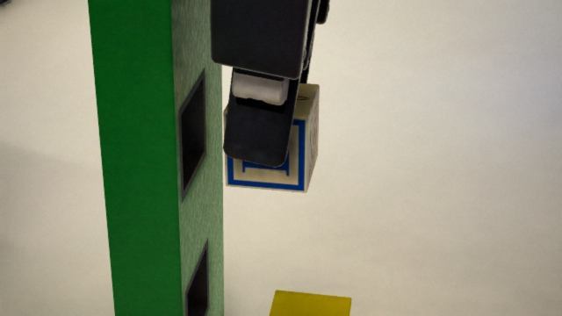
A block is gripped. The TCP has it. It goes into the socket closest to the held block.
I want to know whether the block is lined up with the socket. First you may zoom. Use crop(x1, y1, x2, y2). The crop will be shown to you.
crop(180, 10, 410, 240)
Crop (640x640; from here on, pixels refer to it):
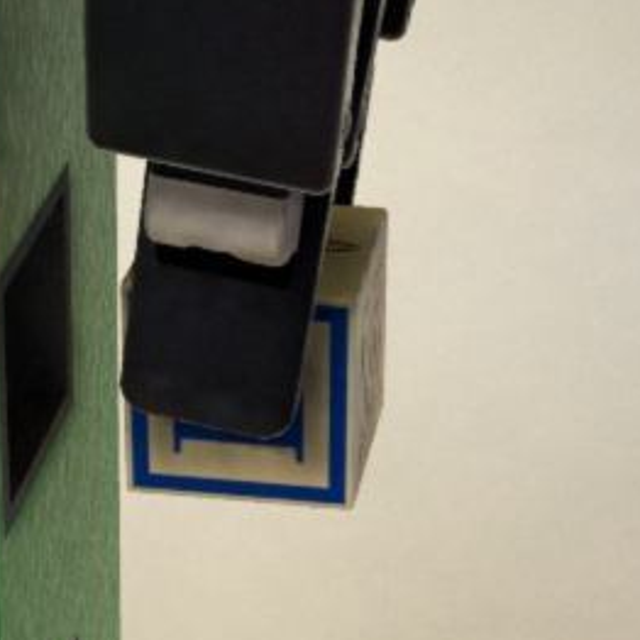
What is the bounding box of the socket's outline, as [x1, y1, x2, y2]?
[2, 191, 67, 507]
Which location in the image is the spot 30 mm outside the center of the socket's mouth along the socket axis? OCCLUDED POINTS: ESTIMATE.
[266, 369]
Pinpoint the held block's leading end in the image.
[147, 339]
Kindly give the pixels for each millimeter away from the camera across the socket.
1.8
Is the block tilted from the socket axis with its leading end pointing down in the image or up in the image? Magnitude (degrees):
Down, 1°
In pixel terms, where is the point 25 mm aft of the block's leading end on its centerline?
[337, 353]
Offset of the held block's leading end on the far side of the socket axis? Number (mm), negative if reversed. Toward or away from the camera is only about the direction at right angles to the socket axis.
5.2
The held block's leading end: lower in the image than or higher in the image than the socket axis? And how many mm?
Higher, 2.3 mm
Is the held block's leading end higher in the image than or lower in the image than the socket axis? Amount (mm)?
Higher, 2.3 mm
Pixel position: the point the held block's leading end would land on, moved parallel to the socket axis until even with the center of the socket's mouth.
[48, 329]
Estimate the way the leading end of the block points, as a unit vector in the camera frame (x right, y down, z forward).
[-0.99, -0.08, 0.15]
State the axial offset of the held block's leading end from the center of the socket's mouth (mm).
13.4 mm
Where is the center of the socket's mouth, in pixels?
[37, 346]
